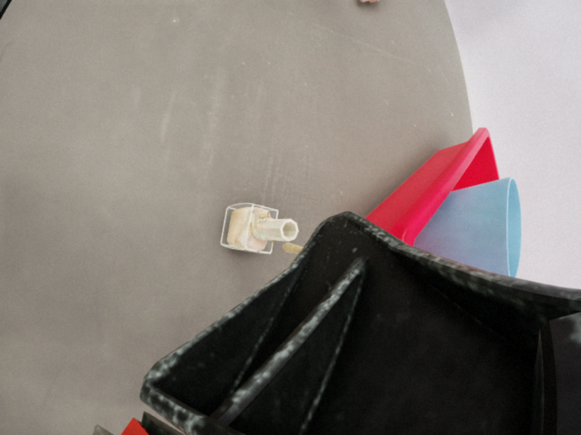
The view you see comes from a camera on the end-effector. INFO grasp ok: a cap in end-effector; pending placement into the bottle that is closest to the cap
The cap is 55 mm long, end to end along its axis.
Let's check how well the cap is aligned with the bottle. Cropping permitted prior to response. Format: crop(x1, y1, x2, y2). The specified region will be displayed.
crop(230, 190, 330, 290)
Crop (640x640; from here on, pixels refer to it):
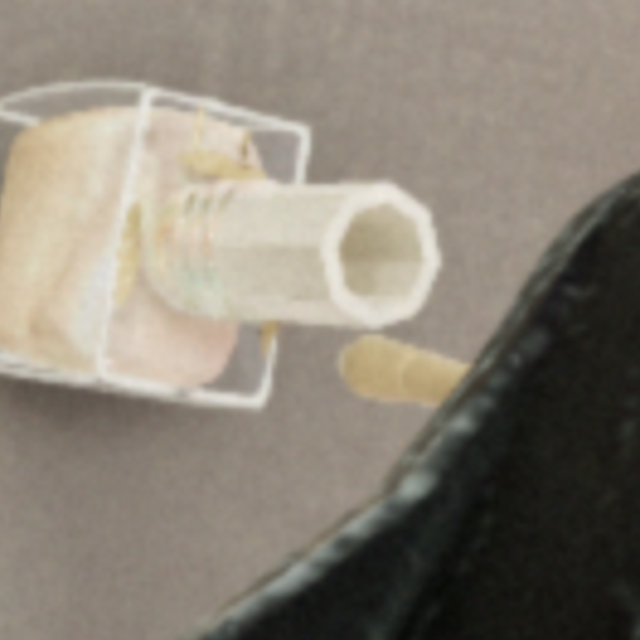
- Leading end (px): (349, 361)
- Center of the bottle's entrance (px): (381, 256)
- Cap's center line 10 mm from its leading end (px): (421, 377)
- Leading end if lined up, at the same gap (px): (408, 257)
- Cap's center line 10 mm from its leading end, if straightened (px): (431, 371)
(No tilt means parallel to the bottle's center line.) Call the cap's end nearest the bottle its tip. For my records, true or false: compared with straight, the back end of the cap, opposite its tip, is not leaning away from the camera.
True
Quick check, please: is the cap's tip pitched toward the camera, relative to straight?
No
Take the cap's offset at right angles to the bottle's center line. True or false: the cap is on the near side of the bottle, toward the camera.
True
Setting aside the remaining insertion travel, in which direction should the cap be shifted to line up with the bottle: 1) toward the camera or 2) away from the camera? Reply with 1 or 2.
2
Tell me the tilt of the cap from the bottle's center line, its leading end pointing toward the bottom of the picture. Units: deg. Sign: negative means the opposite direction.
-3
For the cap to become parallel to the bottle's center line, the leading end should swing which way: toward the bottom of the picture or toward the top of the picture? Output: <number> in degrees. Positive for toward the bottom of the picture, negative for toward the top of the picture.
3
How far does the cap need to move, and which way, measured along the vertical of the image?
8 mm toward the top
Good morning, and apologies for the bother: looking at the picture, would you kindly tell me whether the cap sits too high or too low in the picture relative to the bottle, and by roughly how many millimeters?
Too low, by 8 mm
